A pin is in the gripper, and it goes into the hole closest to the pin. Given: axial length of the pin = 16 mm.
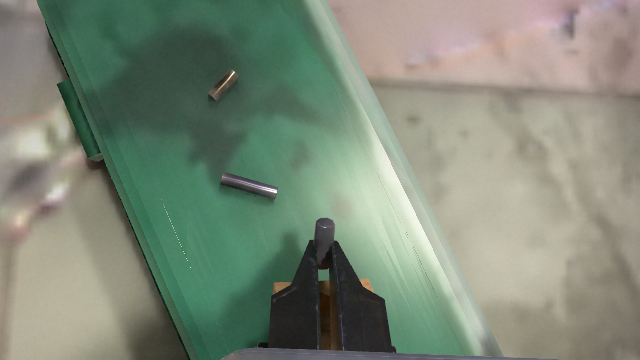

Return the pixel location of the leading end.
(321, 264)
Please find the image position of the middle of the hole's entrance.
(316, 303)
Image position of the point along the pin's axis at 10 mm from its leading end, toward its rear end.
(324, 237)
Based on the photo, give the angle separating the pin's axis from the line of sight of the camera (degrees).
51
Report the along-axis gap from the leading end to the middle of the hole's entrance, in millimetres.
8
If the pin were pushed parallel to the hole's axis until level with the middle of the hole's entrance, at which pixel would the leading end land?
(319, 286)
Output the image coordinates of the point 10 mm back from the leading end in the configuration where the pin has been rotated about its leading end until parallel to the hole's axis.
(324, 235)
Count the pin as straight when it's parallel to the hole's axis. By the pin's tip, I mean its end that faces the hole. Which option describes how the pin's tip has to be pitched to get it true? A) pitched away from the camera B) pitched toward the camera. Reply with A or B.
B
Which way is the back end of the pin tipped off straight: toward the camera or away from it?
The back end is tipped toward the camera.
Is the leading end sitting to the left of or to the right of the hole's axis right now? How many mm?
0 mm
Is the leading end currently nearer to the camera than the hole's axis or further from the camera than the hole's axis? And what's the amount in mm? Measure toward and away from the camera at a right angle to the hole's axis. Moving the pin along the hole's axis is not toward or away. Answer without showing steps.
8 mm further
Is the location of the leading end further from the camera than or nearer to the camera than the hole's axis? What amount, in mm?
8 mm further
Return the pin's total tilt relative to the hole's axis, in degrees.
5
